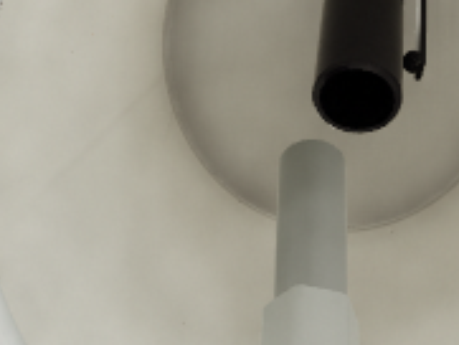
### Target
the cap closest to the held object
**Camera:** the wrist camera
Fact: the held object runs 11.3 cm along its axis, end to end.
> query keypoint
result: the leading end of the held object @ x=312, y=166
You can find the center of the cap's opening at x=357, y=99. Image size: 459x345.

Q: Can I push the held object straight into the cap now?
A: Not yet. Swing the held object's tail end 3° left and 4° to the far side, pivoting on its leading end. Move the held object 5.3 mm right and 1.8 mm to the near side. Then slide it straight in.
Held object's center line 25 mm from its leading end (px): x=310, y=306
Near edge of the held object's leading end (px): x=314, y=139
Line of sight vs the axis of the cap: 41°
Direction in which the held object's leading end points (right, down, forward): [-0.01, -0.81, 0.59]
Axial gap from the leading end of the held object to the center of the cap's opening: 11.4 mm
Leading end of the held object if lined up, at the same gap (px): x=353, y=159
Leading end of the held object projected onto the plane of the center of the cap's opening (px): x=318, y=106
